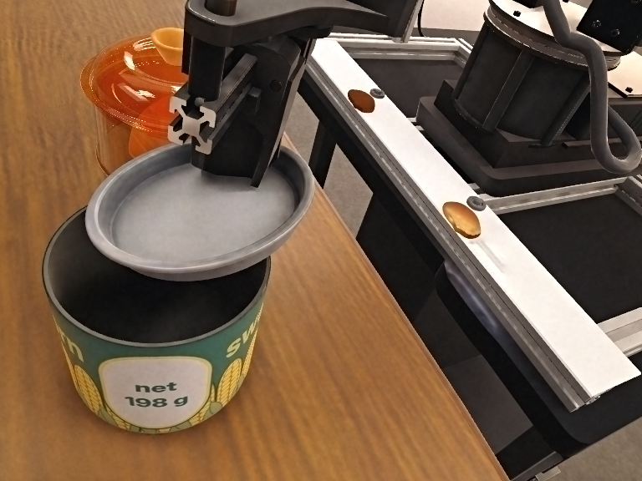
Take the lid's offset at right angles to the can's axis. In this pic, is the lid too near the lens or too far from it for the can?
Too far
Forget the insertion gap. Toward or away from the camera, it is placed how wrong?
Too far away from the camera
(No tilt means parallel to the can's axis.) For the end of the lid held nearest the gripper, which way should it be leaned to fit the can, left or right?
right
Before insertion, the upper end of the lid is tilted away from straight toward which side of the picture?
Left
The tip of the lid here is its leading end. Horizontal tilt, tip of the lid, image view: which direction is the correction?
Left
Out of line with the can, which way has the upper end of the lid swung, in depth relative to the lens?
Away from the lens
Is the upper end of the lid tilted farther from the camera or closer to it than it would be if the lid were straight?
farther
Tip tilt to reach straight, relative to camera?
6° away from the camera.
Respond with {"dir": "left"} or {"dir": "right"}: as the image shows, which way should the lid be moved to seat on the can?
{"dir": "left"}
